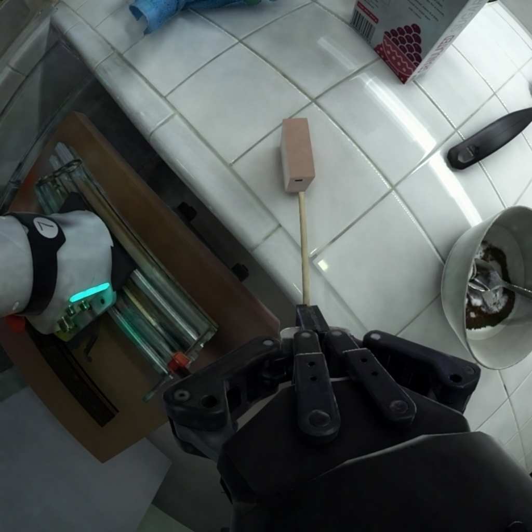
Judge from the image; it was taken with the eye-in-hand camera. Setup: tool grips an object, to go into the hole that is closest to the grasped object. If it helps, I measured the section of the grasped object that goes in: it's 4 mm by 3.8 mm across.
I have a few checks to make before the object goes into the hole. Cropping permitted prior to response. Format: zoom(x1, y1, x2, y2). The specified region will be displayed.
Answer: zoom(250, 160, 350, 260)
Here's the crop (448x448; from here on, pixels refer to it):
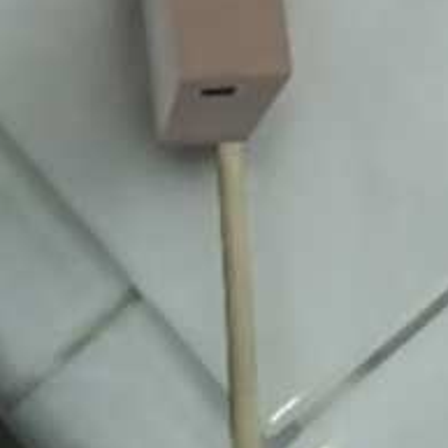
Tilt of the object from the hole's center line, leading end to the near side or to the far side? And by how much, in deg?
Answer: 15° to the far side
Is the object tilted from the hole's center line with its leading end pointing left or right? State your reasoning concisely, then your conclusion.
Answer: Leading end at (229, 148)
30 mm back along its center line: (240, 330)
If it were straight, that would be at (248, 338)
The difference has a component of 7.2 px left
At about 6.53 px/mm, that's 7.2 / 6.53 = 1.1 mm
Its tail end leans asin(1.1 / 30) = 2° that way, so its leading end points right
Answer: Right
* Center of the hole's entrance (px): (218, 91)
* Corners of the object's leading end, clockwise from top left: (217, 143), (241, 142), (240, 152), (216, 153)
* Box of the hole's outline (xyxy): [198, 86, 239, 97]
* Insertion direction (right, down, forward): [-0.09, -0.99, -0.08]
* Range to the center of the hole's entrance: 19.2 cm
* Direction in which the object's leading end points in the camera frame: [-0.02, -0.98, 0.17]
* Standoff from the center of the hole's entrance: 9.2 mm
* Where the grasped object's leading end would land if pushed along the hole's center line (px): (222, 91)
